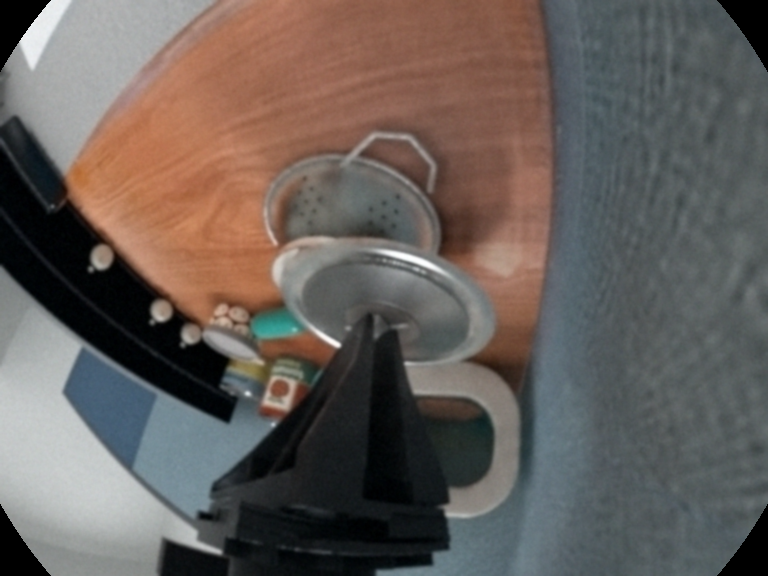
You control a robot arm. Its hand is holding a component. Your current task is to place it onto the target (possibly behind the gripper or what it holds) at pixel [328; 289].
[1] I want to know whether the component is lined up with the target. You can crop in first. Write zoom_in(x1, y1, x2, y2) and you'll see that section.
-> zoom_in(220, 110, 620, 510)
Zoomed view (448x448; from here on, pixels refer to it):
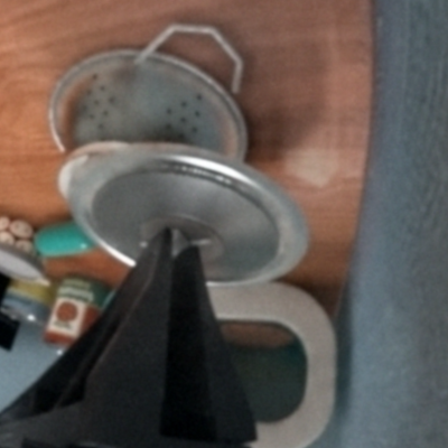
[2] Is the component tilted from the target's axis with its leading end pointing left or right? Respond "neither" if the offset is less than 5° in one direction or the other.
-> neither
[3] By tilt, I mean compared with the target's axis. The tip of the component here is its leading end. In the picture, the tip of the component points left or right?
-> right
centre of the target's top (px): (120, 200)
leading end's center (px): (183, 233)
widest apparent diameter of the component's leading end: 245 px
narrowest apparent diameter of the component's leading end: 133 px
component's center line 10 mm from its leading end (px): (178, 253)
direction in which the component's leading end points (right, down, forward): [0.21, -0.79, 0.58]
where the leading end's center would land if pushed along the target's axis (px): (187, 211)
